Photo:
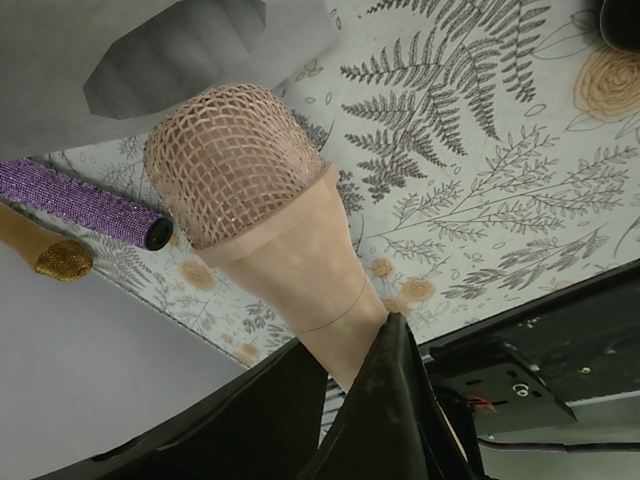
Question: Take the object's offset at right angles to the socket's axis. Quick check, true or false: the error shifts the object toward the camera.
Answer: True

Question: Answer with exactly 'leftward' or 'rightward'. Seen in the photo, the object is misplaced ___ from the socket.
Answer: leftward
